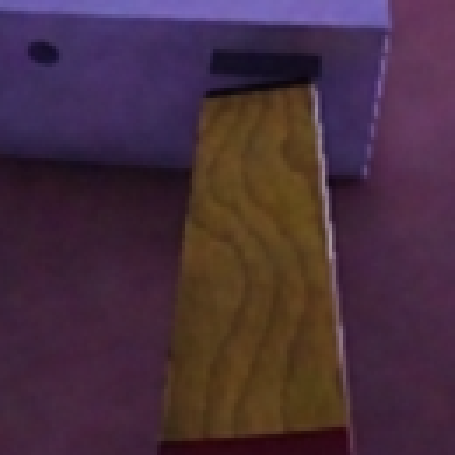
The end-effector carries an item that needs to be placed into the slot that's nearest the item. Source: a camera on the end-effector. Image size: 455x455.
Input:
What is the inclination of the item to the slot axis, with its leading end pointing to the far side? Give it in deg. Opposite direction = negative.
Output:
16
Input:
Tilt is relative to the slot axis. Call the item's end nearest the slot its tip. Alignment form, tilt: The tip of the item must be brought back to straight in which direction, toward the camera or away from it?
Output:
The tip must be brought back 16° toward the camera.
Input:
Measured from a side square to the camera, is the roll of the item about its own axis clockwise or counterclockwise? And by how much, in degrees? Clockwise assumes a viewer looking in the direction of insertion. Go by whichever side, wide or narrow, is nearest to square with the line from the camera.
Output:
counterclockwise, 9°
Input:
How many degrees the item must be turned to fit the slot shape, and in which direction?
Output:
10° clockwise
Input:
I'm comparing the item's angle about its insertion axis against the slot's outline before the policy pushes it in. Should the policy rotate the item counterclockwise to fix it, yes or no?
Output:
No.
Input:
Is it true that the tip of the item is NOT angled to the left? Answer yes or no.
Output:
no
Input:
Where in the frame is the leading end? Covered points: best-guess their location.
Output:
(259, 85)
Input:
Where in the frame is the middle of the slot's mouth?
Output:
(264, 64)
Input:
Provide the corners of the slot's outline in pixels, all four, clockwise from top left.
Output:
(207, 49), (322, 54), (320, 79), (208, 74)
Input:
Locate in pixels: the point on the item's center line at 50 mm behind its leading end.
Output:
(259, 229)
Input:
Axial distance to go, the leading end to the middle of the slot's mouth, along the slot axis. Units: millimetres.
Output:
6.9 mm
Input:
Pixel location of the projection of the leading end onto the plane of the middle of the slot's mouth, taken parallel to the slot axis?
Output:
(260, 63)
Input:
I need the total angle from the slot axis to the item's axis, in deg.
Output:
16°
